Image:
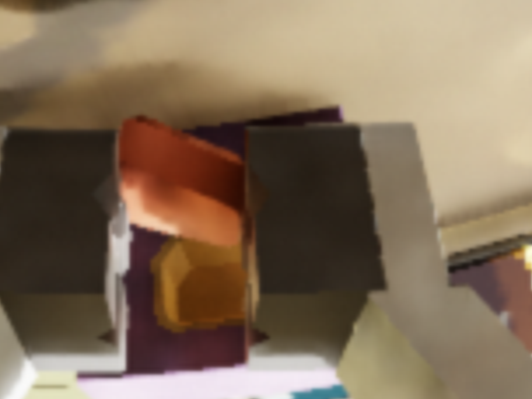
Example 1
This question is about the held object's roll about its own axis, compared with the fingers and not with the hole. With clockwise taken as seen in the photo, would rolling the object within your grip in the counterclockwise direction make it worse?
No
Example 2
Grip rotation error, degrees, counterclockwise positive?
-18°
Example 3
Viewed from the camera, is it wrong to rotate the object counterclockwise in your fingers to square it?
No
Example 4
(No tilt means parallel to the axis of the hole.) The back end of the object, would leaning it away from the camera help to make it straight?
Yes
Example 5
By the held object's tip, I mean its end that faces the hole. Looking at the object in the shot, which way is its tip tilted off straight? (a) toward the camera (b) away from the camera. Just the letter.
b
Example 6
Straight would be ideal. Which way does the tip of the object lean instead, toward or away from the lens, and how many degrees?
Away from the lens, 5°
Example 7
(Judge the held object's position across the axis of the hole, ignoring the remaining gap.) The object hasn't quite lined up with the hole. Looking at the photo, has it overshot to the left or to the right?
It has overshot to the left.
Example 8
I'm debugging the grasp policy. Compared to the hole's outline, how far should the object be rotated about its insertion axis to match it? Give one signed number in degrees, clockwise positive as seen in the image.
-20°
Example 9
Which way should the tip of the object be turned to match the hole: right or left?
Right
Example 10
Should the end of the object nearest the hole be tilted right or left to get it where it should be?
right
